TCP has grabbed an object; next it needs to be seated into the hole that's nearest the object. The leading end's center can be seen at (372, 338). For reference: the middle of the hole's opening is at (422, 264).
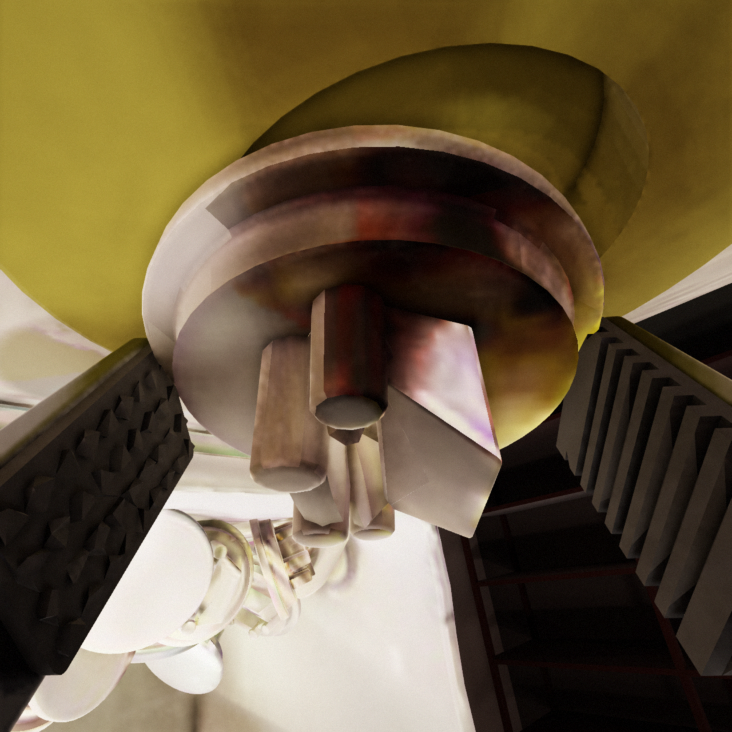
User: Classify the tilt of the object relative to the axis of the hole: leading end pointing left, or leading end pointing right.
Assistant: right
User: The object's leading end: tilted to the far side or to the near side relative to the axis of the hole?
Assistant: far side
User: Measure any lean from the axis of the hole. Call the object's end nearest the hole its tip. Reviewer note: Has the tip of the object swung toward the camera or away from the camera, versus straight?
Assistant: The tip has swung 15° away from the camera.
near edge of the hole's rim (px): (400, 56)
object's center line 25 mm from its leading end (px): (378, 485)
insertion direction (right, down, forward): [-0.15, -0.90, 0.41]
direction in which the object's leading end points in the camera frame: [-0.02, -0.79, 0.61]
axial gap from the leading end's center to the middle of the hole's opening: 13 mm
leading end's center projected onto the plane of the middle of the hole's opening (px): (361, 273)
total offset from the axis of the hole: 11 mm
